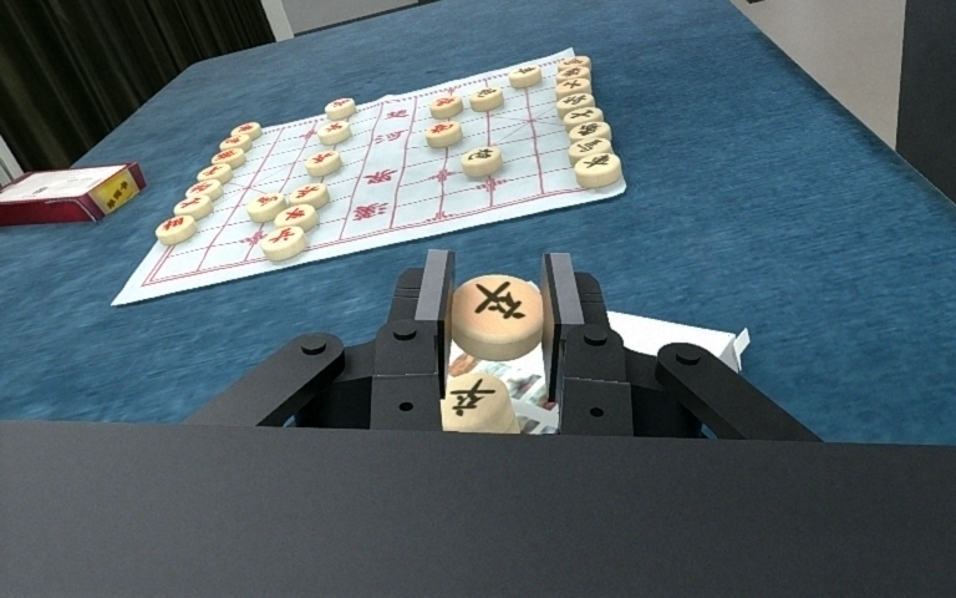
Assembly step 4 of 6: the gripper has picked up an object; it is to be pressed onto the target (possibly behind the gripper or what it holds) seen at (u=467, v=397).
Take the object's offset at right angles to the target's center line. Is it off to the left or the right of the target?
right
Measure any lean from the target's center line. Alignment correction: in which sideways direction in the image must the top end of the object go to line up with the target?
Left
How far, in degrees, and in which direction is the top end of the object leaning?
12.7° to the right
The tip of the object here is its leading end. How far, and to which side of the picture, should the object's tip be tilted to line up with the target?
12.7° to the right
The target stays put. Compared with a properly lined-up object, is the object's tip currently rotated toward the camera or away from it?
The tip is rotated 10.7° away from the camera.
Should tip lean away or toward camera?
toward
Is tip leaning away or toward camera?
away
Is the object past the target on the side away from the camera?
No
